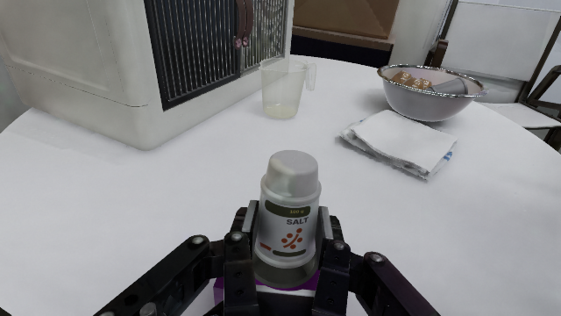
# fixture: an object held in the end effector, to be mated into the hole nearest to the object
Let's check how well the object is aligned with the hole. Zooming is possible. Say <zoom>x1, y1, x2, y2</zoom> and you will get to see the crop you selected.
<zoom>130, 76, 370, 316</zoom>
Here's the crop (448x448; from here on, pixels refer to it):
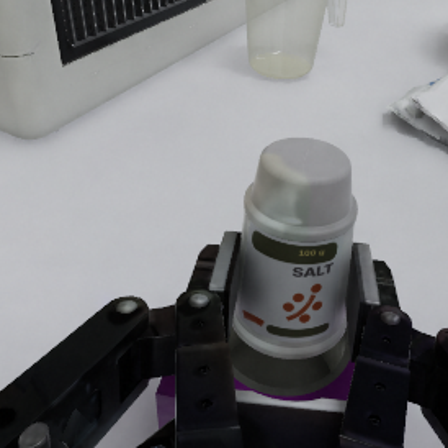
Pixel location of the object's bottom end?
(288, 313)
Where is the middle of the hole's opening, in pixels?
(282, 328)
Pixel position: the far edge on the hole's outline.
(289, 280)
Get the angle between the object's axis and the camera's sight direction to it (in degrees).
46.2°
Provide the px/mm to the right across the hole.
2.6
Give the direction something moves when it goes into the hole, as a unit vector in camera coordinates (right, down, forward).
[-0.08, 0.83, 0.55]
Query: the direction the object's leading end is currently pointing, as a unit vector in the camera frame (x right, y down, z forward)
[-0.08, 0.89, 0.45]
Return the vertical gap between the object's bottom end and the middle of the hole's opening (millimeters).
9.3 mm
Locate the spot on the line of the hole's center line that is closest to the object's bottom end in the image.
(284, 312)
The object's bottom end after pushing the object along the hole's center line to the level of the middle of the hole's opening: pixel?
(285, 328)
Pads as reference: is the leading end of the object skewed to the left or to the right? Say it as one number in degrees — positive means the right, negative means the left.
-0.6
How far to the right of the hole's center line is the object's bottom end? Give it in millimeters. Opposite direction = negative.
+1.2
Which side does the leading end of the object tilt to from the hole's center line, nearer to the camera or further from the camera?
nearer
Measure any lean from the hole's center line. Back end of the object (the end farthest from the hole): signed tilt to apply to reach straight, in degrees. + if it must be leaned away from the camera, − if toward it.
-6.7°
